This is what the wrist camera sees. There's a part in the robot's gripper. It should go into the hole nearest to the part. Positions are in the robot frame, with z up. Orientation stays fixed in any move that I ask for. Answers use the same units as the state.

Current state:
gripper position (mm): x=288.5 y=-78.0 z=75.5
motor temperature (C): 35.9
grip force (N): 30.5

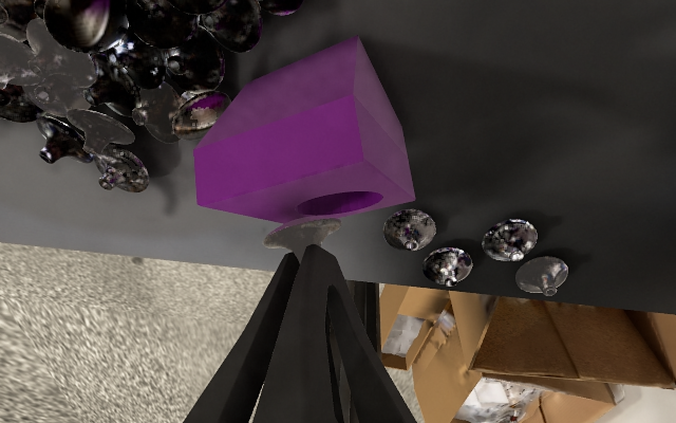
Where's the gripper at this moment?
x=288.5 y=-78.0 z=75.5
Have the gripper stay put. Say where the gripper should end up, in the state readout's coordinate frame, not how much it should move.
x=288.5 y=-78.0 z=75.5
